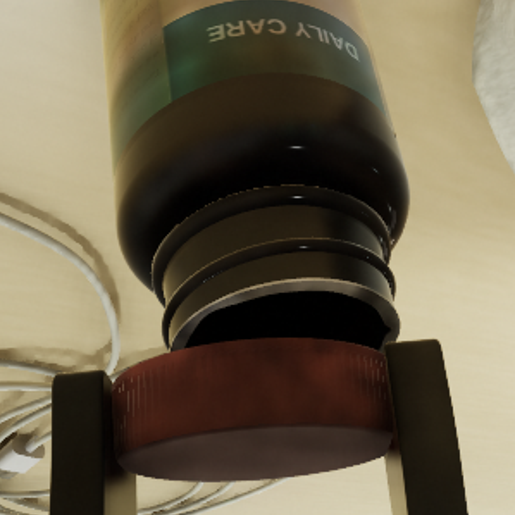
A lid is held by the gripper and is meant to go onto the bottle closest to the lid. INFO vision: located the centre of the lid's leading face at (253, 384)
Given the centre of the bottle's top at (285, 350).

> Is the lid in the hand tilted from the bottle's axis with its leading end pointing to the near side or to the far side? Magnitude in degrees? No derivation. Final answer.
Near side, 12 deg
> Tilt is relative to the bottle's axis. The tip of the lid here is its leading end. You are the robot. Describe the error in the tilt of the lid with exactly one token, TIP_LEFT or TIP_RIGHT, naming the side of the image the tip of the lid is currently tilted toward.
TIP_RIGHT
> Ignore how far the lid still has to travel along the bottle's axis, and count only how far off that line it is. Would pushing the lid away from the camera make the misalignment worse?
No
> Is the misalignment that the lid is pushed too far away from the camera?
No
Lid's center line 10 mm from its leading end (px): (258, 451)
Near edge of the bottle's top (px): (277, 284)
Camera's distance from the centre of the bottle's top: 13.0 cm
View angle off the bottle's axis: 60 deg
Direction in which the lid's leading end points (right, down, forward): [-0.07, -0.97, 0.24]
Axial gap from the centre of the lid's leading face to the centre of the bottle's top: 5.9 mm
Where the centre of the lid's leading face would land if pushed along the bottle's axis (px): (248, 349)
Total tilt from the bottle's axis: 13 deg
